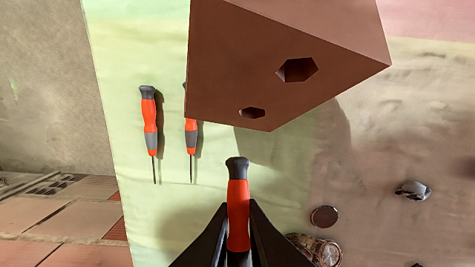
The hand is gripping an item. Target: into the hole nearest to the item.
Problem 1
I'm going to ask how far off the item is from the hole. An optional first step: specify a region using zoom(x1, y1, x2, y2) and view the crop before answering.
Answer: zoom(150, 67, 350, 267)
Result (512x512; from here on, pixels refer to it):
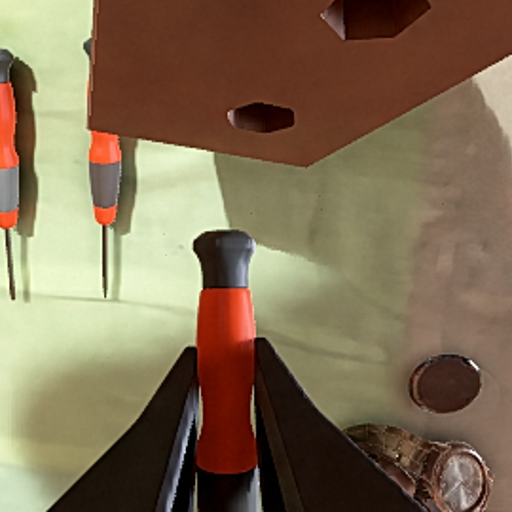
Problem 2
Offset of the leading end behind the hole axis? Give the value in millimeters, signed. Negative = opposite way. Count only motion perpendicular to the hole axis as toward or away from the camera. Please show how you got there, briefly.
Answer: Leading end at [224, 231], hole at [261, 119]
Gap along the axis ≈ 28.8 mm
Pushed straight in, it lands at [230, 132]
Its miss has a component of 14.4 px away from the viewer
Scale that way ≈ 1.46 px/mm
Offset = 14.4 / 1.46 = 9.9 mm
So: 9.9
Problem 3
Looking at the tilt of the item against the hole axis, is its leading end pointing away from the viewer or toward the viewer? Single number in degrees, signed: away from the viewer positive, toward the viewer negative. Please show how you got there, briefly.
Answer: If it were straight, the item would be seen about 81° from end-on
It's seen about 81° from end-on
Its tail end leans 81 - 81 = 0°
So: 0
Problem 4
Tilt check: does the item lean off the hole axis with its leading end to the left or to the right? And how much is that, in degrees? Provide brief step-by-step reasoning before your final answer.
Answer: Leading end at [224, 231]
50 mm back along its center line: [227, 446]
If it were straight, that would be at [211, 446]
The difference has a component of 15.9 px to the right
At about 4.3 px/mm, that's 15.9 / 4.3 = 3.7 mm
Its tail end leans asin(3.7 / 50) = 4° that way, so its leading end points to the left
So: 4° left
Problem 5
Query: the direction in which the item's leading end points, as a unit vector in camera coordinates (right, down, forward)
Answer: [-0.01, -0.96, 0.29]
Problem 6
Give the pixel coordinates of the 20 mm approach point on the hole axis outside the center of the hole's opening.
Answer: [258, 192]
